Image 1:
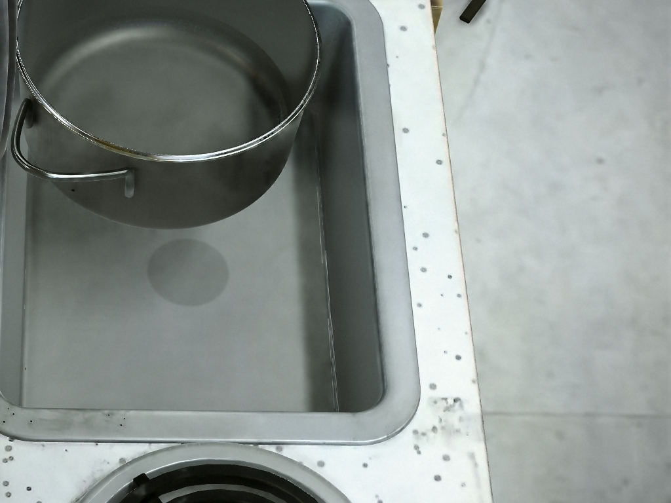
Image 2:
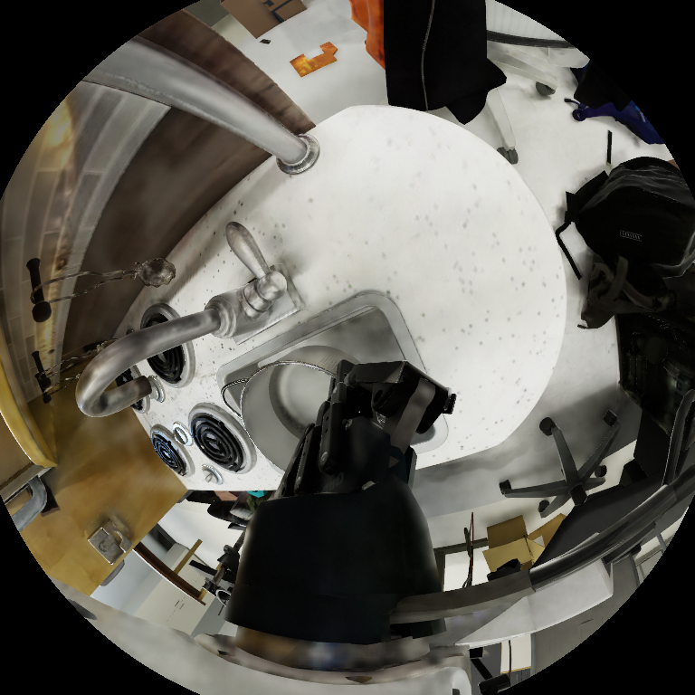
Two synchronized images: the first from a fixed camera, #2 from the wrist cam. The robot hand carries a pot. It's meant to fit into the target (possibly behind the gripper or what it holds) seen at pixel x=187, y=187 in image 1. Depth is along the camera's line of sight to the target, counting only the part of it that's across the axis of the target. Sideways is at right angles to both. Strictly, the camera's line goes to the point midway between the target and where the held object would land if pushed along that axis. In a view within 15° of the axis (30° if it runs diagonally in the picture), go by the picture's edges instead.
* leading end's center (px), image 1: (157, 130)
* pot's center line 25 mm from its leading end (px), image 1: (161, 94)
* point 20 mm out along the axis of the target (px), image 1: (191, 159)
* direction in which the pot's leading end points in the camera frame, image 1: [-0.15, 0.58, 0.80]
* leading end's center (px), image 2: (326, 396)
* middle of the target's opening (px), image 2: (316, 408)
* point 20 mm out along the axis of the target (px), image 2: (310, 418)
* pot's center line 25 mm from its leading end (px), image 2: (318, 409)
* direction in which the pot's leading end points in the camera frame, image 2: [0.25, -0.33, 0.91]
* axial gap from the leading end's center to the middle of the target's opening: 9 mm
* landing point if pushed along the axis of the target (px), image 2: (329, 392)
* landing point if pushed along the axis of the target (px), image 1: (156, 143)
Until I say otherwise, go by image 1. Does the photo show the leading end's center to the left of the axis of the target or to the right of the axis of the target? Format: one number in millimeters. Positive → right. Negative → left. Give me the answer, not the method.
-16
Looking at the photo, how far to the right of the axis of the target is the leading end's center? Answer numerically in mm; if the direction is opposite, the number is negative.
-16
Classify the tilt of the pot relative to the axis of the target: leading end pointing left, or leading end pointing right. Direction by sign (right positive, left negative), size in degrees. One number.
0
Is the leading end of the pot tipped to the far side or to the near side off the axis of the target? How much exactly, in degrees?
0°
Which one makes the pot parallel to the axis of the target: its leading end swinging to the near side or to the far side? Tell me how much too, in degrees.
0°
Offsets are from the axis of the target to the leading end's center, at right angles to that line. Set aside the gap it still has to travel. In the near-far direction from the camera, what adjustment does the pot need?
Move it nearer the camera.
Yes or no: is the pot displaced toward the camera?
No
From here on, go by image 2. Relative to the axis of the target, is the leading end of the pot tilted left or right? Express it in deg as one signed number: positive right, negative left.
0
